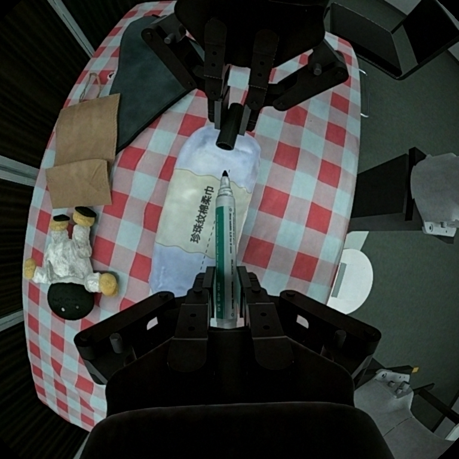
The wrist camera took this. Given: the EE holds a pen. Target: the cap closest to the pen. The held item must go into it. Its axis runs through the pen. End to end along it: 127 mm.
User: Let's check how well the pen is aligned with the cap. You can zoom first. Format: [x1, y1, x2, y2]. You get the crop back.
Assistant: [180, 110, 280, 210]
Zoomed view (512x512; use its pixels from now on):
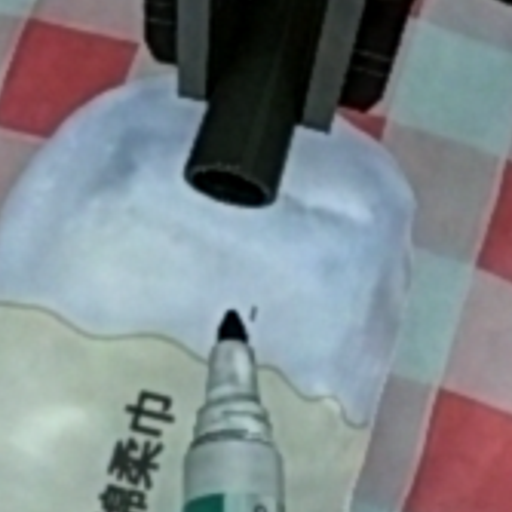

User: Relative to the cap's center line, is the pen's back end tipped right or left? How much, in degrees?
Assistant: right, 14°

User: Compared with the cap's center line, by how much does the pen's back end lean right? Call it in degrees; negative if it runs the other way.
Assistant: 14

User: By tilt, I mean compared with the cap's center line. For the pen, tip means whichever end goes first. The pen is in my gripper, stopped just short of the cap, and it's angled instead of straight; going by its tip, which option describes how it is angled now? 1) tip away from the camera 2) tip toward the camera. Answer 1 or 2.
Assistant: 1

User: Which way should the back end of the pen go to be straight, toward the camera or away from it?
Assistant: Away from the camera, by 16°.

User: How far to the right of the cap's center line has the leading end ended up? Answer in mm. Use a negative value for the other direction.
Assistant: 6

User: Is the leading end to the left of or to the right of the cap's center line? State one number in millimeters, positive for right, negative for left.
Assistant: 6

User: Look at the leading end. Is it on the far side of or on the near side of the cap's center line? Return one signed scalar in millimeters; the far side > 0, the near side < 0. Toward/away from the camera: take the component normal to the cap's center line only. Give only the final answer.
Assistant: 4

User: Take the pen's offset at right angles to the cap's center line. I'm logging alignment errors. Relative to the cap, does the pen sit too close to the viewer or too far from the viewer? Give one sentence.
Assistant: It sits too far from the viewer.

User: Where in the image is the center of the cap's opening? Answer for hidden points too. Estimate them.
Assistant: (229, 187)

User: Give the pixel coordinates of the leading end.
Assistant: (231, 310)

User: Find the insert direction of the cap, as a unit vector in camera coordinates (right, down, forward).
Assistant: [0.26, -0.96, 0.02]

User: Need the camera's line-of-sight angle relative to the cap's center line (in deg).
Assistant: 68°

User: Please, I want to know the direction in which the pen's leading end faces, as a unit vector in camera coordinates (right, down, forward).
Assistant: [-0.02, -0.97, 0.25]

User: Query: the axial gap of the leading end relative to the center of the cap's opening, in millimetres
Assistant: 20 mm

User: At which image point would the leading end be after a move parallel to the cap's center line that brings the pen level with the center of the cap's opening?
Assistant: (262, 206)

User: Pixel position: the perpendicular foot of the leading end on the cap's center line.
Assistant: (196, 293)

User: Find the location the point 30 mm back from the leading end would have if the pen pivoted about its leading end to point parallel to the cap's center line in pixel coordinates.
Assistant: (182, 482)

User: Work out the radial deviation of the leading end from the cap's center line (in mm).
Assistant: 8 mm
